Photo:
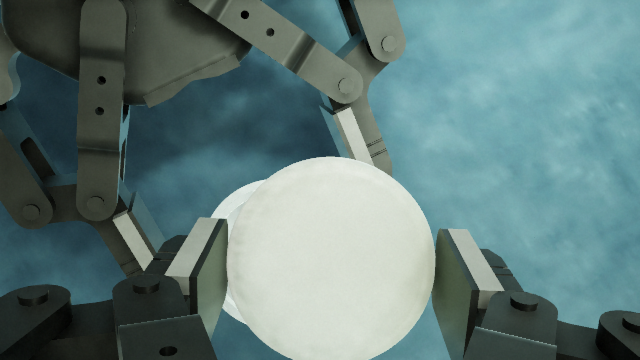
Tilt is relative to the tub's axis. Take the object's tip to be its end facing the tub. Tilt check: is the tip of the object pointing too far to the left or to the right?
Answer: right
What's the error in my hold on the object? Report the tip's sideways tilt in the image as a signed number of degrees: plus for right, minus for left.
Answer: 3.4°
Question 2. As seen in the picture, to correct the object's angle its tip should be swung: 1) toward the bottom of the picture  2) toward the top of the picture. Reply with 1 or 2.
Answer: 1
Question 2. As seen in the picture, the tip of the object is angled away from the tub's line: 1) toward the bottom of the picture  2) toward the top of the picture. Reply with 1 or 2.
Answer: 2
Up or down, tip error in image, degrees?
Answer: Up 4.2°
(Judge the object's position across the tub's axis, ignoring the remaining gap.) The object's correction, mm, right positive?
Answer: -14.9 mm
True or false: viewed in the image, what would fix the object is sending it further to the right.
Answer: False
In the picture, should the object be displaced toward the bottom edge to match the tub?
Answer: Yes
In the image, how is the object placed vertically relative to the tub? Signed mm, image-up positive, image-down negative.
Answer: +2.1 mm
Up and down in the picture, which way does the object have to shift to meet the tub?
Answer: Down
